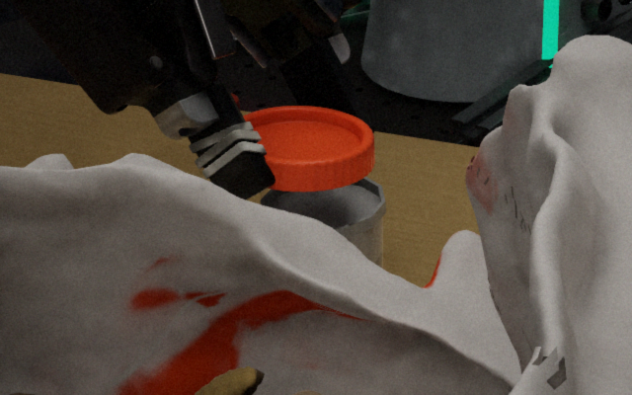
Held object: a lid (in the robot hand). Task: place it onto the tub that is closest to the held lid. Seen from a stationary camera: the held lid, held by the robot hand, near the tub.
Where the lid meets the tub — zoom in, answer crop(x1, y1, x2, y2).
crop(150, 50, 410, 310)
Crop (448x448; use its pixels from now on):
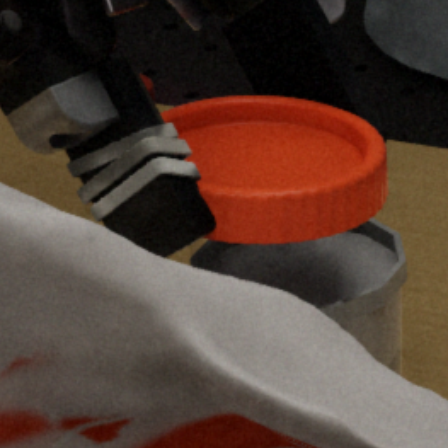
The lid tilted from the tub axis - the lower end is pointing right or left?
Left
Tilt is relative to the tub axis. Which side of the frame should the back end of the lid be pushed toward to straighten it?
Left
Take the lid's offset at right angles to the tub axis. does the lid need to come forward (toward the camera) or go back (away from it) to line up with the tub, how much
back, 12.9 mm
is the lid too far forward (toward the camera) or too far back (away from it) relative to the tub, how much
too far forward, 12.9 mm
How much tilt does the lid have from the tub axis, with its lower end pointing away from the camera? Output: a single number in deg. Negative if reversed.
-2
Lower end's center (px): [258, 189]
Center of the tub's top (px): [296, 258]
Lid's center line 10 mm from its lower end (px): [259, 143]
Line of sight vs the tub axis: 62°
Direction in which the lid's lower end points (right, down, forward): [-0.02, 0.90, 0.43]
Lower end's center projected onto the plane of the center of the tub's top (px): [269, 291]
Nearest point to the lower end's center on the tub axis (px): [286, 158]
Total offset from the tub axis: 14.3 mm
